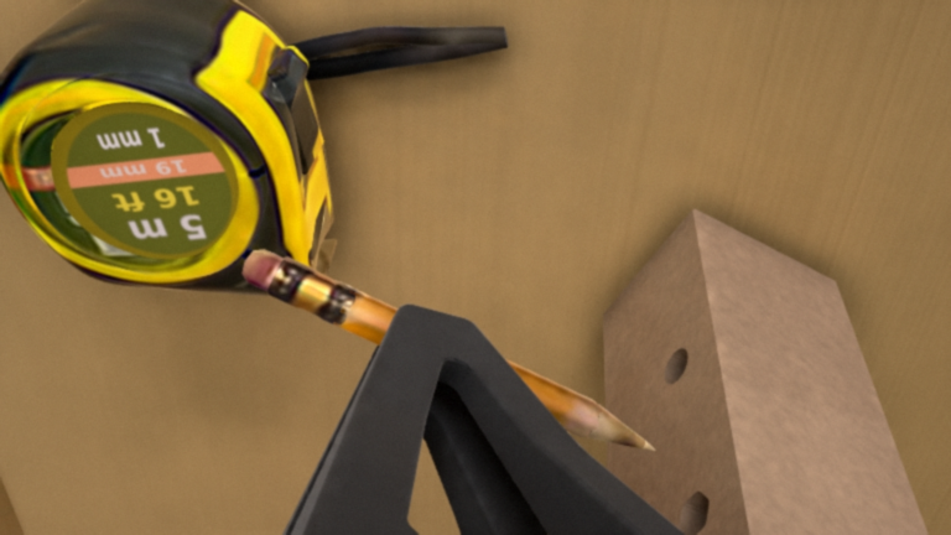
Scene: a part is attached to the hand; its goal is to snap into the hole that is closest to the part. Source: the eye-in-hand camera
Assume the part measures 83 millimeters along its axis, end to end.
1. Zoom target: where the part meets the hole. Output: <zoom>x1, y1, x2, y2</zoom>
<zoom>520, 225, 830, 535</zoom>
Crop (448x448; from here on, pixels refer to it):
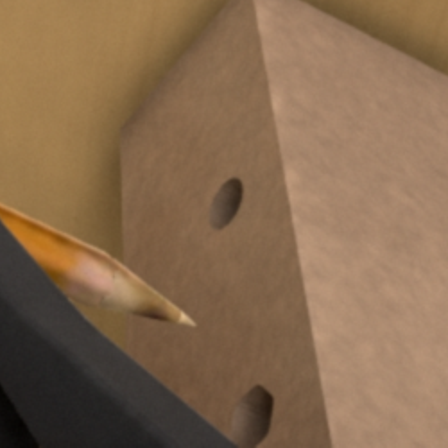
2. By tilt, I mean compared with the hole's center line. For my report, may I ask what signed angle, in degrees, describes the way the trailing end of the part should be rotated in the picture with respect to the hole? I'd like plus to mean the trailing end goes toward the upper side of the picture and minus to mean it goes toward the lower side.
-2°
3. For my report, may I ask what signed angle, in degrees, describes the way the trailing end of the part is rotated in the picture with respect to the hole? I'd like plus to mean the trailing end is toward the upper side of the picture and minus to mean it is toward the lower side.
+2°
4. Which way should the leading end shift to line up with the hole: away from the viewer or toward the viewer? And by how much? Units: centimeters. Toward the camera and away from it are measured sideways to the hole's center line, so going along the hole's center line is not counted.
toward, 0.4 cm
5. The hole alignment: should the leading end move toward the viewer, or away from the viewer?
toward
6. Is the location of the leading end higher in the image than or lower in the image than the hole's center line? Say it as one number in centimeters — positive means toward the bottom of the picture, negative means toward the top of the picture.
-0.8
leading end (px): (197, 326)
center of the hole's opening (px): (251, 419)
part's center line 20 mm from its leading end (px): (65, 263)
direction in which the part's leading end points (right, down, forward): [0.88, 0.44, 0.18]
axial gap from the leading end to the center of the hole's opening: 1.0 cm
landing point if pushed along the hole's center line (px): (259, 353)
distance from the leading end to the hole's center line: 0.9 cm
